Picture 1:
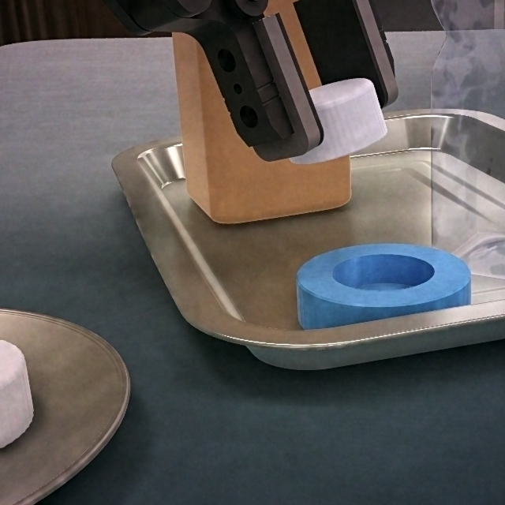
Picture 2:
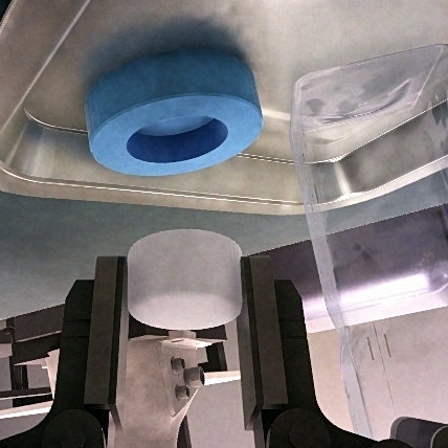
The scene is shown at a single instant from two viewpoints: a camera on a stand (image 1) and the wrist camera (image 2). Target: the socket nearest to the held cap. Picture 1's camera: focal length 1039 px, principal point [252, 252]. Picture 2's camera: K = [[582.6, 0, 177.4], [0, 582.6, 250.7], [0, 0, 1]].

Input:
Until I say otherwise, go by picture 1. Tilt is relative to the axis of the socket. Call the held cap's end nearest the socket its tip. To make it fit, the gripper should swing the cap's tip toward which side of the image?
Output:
Left

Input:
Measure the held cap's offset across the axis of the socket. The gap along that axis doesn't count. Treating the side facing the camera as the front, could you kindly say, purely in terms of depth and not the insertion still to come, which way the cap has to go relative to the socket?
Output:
Toward the front

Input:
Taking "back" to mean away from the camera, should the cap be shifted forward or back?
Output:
forward

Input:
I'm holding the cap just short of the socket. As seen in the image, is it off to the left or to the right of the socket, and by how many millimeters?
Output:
To the left, 11.8 mm
